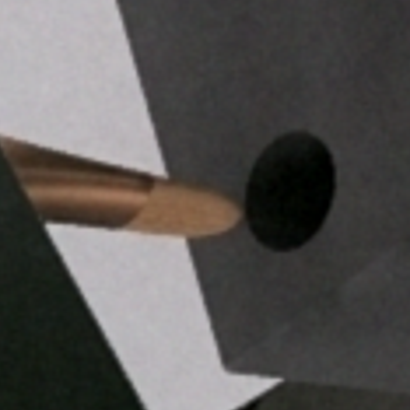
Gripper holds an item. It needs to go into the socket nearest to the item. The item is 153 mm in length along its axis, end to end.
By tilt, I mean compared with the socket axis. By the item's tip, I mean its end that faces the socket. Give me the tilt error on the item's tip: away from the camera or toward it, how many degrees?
Toward the camera, 15°
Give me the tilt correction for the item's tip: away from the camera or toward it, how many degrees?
Away from the camera, 15°
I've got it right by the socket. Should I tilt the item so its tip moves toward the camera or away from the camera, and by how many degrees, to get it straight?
Tip away from the camera, 15°
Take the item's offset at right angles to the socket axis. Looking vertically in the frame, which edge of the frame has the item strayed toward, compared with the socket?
The bottom edge
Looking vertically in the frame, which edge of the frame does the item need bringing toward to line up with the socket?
The top edge
